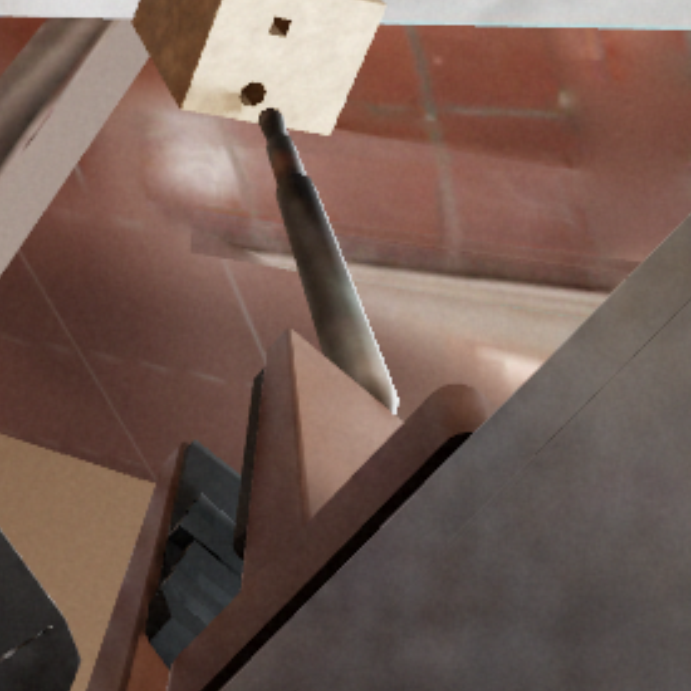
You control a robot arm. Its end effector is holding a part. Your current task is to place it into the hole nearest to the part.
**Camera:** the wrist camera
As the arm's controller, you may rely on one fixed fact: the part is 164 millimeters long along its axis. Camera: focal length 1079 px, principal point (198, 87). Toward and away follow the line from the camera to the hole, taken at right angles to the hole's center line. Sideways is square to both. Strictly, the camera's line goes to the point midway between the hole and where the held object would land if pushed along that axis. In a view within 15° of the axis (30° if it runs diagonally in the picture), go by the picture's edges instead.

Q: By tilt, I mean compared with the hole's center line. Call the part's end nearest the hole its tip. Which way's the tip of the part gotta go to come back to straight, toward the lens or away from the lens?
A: Toward
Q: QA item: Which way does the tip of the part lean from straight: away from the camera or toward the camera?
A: The tip leans 16.8° away from the camera.
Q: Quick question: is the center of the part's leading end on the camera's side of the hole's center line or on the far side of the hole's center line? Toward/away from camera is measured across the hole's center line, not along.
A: Far side
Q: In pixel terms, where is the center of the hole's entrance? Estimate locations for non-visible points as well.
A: (253, 94)
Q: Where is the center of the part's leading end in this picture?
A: (270, 118)
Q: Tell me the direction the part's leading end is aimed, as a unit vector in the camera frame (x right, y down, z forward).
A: [-0.05, -0.31, 0.95]
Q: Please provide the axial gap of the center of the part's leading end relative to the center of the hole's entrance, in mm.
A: 11 mm
